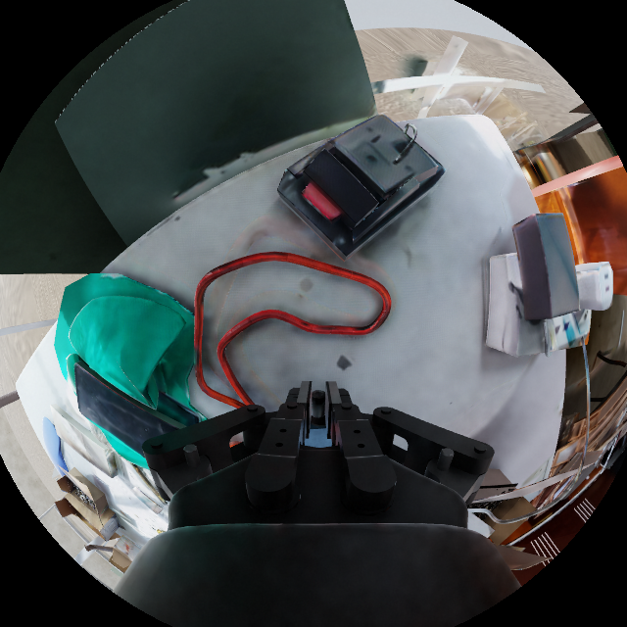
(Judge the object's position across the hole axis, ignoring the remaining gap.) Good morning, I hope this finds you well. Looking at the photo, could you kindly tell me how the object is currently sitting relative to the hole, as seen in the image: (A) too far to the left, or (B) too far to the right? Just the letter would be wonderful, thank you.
A
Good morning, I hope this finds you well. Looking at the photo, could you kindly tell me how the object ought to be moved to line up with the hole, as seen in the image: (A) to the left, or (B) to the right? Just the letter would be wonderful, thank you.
B
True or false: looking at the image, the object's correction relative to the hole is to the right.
True
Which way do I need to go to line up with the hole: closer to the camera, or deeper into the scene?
Closer to the camera.
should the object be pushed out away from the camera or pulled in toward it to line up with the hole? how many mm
pulled in toward the camera, 2.4 mm
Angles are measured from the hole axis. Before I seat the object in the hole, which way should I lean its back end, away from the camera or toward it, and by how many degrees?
Away from the camera, by 7 degrees.
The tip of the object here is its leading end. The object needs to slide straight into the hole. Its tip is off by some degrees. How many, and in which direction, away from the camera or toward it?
7 degrees, away from the camera.
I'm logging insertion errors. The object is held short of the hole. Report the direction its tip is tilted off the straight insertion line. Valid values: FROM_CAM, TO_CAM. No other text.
FROM_CAM
